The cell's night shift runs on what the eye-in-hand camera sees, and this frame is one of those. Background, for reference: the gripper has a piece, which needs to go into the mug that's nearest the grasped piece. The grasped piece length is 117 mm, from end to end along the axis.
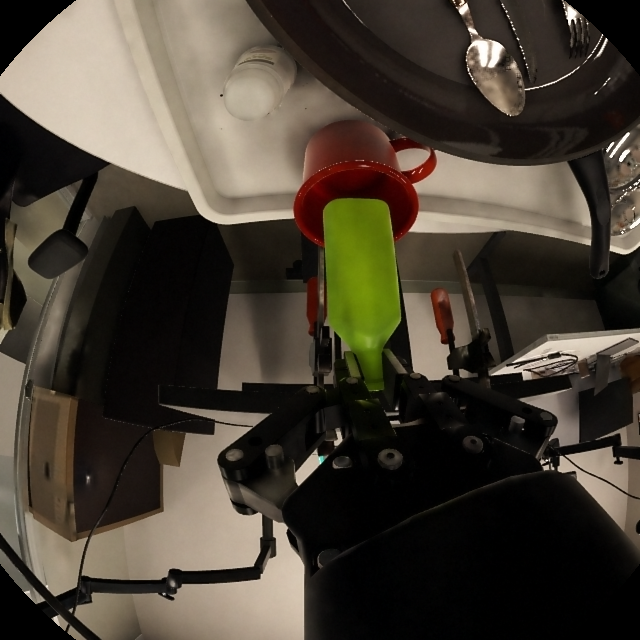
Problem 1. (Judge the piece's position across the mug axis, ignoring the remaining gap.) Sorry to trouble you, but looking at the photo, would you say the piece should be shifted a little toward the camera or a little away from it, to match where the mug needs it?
away
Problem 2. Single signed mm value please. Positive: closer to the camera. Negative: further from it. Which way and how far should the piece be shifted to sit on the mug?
-11.0
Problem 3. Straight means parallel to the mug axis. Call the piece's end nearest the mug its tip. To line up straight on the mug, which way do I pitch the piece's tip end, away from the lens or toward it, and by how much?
Away from the lens, 16°
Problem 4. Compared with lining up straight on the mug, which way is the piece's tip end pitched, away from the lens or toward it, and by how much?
Toward the lens, 16°
